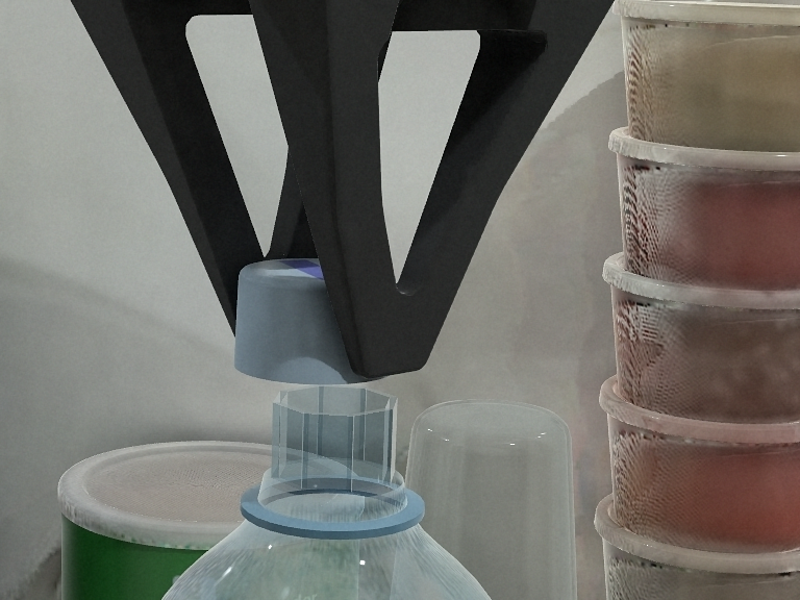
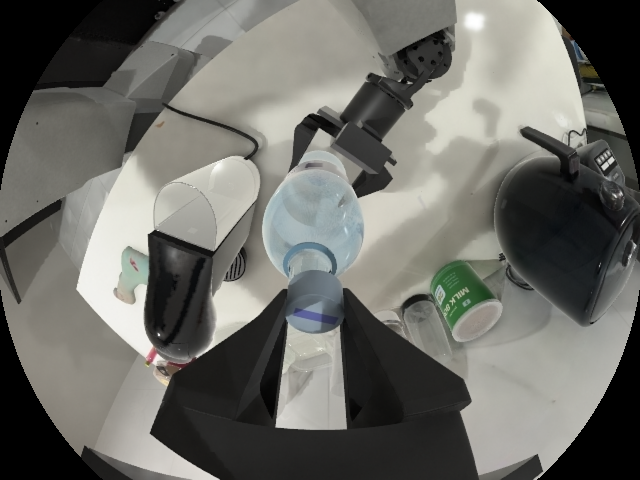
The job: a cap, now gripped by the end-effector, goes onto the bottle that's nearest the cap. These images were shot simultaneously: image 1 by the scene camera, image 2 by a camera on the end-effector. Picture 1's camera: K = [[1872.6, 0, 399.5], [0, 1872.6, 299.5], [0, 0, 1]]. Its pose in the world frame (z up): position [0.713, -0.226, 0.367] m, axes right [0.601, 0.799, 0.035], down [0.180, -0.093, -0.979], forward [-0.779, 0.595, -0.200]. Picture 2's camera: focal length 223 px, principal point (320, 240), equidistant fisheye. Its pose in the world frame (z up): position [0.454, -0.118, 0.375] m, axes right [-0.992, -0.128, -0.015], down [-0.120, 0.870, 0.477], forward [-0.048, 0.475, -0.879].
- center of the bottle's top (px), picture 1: (335, 399)
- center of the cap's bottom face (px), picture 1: (314, 366)
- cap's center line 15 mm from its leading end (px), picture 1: (317, 283)
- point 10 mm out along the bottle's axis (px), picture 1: (337, 344)
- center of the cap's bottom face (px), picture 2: (315, 291)
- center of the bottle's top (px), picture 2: (307, 287)
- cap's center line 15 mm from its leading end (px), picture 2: (314, 313)
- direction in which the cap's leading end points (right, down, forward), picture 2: [0.00, -0.49, 0.87]
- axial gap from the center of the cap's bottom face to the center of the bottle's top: 5 mm
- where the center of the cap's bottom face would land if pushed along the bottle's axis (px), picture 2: (315, 285)
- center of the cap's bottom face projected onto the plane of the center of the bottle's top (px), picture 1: (314, 396)

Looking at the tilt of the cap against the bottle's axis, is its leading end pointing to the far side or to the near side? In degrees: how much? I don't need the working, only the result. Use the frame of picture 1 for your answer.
near side, 1°

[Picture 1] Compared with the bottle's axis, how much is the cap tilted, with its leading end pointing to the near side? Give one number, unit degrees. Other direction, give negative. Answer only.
+1

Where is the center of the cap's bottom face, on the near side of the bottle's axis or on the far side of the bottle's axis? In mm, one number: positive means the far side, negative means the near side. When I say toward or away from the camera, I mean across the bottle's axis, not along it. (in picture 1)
+2

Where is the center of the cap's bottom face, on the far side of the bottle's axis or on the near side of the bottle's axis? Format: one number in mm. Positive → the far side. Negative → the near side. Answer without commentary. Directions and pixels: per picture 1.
+2

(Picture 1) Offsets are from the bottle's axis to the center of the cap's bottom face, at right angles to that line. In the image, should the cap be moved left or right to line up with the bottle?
Right

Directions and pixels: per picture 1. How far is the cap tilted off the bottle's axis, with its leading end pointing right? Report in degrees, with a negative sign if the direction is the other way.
0
